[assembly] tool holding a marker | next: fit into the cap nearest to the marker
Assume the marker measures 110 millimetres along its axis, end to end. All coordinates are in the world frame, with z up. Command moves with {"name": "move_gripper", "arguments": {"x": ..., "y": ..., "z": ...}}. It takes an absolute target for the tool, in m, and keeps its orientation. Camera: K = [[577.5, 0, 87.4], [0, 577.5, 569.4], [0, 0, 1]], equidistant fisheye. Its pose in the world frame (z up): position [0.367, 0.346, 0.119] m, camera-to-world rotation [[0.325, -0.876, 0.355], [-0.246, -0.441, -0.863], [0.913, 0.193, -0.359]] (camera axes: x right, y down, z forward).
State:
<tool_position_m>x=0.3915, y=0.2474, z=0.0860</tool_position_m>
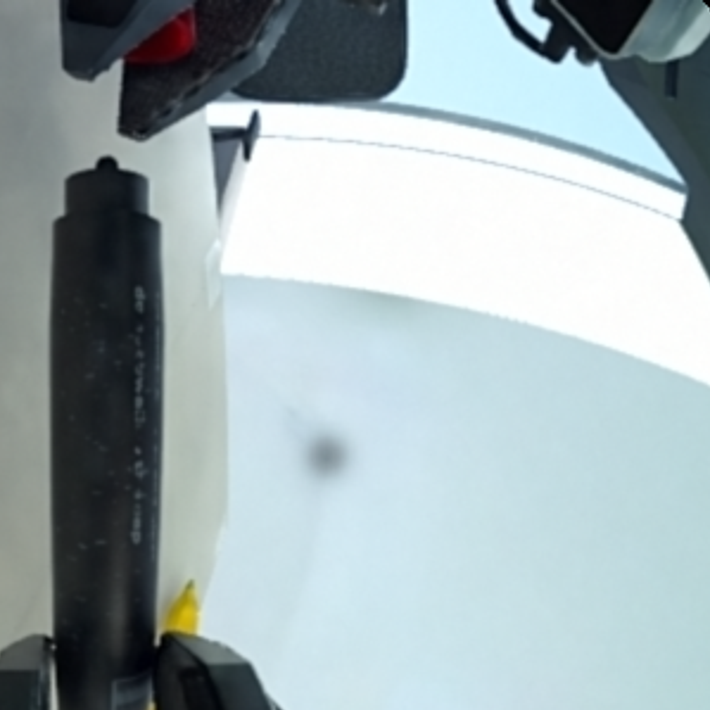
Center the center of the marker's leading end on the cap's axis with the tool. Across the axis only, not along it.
{"name": "move_gripper", "arguments": {"x": 0.3903, "y": 0.2488, "z": 0.0904}}
